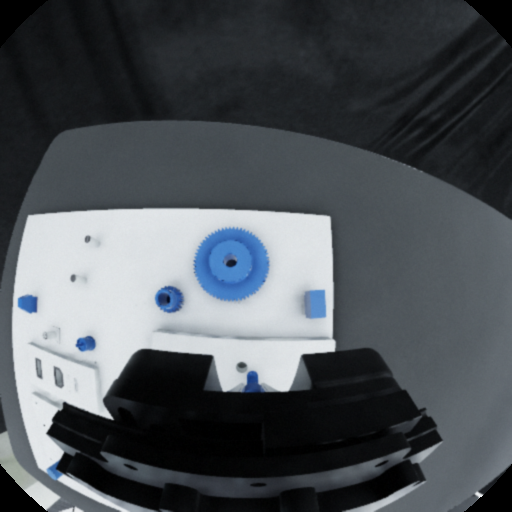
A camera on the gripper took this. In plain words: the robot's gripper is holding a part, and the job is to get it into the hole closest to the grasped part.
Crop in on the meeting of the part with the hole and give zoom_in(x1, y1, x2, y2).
zoom_in(210, 320, 310, 420)
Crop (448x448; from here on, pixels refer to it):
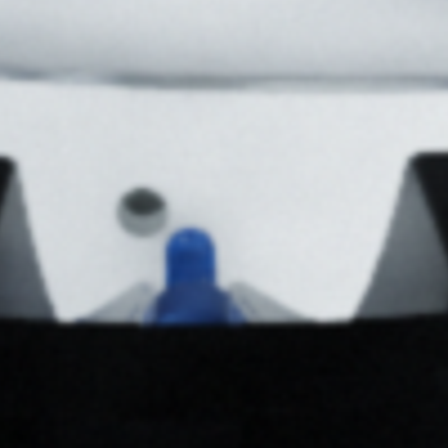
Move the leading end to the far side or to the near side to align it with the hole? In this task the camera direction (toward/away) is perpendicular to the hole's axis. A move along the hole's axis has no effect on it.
Near side
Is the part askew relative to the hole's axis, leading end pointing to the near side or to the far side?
Near side
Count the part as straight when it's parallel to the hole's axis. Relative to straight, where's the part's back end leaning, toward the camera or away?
It's leaning away from the camera.
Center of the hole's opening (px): (142, 212)
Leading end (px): (190, 245)
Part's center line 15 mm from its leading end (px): (191, 293)
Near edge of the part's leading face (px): (190, 225)
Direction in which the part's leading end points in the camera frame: [-0.03, -0.04, 1.00]
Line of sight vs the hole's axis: 15°
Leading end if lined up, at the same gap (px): (142, 215)
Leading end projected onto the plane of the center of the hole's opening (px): (189, 242)
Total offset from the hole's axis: 10 mm
